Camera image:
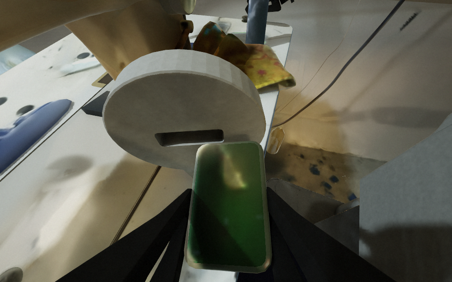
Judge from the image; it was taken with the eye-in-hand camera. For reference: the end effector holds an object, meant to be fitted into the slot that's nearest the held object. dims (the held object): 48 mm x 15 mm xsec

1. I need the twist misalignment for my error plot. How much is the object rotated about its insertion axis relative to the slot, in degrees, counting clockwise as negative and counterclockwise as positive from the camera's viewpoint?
10°
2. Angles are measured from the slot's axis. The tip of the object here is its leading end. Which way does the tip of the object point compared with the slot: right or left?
Right
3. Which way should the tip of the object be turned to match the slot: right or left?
Left
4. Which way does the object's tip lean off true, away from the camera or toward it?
Toward
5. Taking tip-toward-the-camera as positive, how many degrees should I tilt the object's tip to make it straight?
-5 degrees
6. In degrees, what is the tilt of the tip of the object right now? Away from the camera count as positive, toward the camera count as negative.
-5°
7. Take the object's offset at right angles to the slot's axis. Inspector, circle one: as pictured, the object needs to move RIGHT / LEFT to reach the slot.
Left
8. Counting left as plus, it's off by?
-29.9 mm
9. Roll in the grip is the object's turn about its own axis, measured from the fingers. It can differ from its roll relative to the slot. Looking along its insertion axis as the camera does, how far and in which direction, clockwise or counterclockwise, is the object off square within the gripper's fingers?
It's 10° counterclockwise off square in the fingers.
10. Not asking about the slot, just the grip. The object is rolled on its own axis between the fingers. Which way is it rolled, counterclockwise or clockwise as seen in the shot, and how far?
Counterclockwise, 10°
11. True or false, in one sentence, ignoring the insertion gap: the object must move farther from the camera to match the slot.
True, it must move farther from the camera.
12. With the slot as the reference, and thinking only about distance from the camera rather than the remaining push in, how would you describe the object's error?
Closer to the camera than the target
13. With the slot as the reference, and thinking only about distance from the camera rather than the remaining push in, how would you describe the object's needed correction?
Further from the camera
